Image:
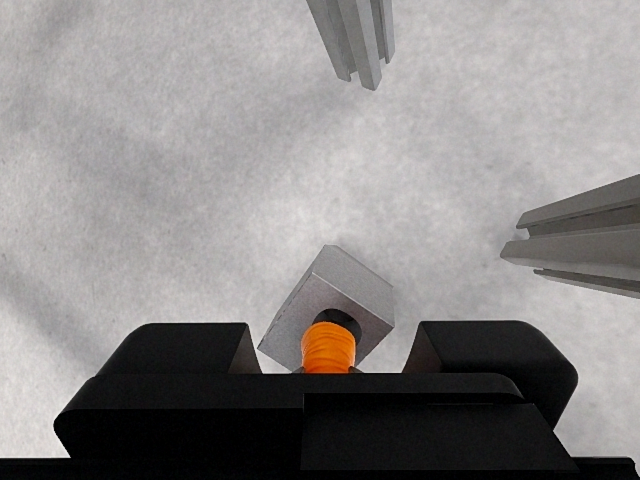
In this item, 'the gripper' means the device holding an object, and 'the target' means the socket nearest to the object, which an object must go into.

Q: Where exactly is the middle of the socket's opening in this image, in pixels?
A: (334, 331)
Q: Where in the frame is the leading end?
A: (327, 341)
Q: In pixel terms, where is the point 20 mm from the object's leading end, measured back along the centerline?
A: (326, 369)
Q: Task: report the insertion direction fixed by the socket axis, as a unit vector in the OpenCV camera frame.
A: [0.19, -0.34, 0.92]
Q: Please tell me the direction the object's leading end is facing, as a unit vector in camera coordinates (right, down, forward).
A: [0.03, -0.44, 0.90]
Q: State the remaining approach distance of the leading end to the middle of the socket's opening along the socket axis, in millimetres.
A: 15 mm
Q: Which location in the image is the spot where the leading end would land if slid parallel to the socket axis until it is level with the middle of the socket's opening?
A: (330, 325)
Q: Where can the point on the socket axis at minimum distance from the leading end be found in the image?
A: (331, 347)
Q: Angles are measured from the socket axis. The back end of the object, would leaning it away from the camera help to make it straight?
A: No
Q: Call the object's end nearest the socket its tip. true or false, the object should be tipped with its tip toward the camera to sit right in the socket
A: false
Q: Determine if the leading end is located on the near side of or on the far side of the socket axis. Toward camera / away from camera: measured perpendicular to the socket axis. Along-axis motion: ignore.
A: Near side
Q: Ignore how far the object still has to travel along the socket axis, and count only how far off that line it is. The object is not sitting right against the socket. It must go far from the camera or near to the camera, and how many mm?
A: Far from the camera, by 3 mm.
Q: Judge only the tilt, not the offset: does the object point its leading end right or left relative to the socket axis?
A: Left
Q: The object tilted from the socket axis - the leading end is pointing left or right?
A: Left
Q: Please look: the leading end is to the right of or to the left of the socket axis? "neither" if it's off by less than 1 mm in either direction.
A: Left
